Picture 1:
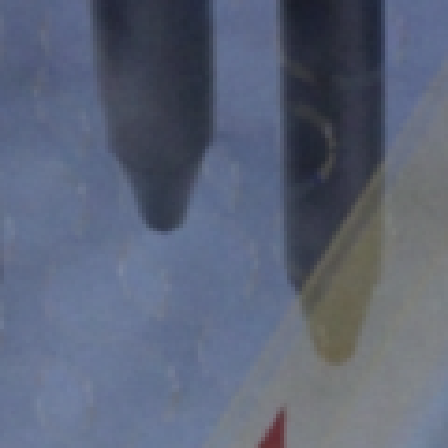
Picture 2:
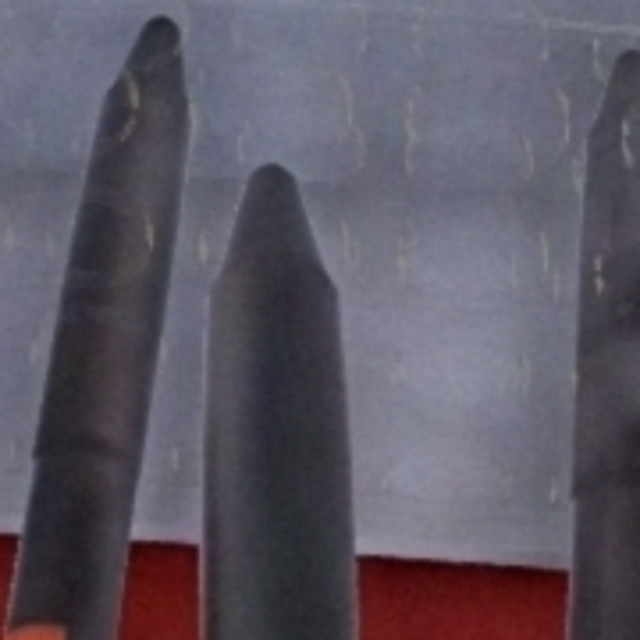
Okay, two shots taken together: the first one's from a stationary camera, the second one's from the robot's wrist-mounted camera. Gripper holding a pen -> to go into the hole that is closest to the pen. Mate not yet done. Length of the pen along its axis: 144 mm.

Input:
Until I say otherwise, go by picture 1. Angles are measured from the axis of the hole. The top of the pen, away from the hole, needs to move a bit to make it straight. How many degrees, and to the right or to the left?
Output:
3° to the right
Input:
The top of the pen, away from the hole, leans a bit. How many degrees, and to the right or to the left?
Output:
3° to the left
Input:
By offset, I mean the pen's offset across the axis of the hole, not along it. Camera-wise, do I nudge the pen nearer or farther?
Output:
nearer
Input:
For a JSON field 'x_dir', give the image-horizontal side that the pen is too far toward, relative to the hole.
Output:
left
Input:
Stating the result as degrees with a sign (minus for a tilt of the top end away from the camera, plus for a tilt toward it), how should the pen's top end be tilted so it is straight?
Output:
-5°
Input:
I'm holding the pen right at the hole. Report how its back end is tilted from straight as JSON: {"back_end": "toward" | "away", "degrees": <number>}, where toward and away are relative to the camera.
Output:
{"back_end": "toward", "degrees": 5}
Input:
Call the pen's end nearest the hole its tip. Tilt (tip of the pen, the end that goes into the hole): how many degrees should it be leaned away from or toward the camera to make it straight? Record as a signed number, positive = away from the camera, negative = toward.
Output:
-5°
